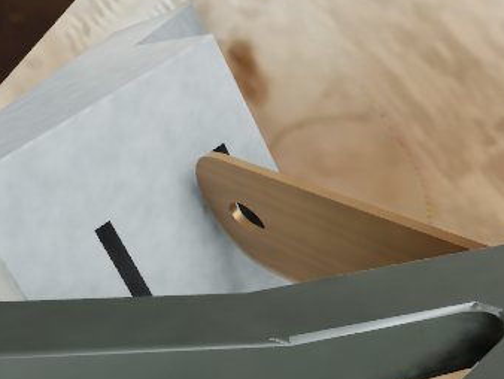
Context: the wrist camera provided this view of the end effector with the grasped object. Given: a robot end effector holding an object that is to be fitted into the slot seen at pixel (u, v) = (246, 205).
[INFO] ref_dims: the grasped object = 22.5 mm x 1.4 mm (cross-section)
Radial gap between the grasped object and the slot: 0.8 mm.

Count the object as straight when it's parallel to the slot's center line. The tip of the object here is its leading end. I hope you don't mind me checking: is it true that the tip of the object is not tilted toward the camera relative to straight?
No
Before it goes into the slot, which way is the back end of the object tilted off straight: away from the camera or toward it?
The back end is tilted 3.4° away from the camera.
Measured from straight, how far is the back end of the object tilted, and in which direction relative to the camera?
3.4°, away from the camera
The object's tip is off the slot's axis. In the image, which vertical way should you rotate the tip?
Down
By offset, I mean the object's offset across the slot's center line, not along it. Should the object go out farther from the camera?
Yes
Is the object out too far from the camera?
No
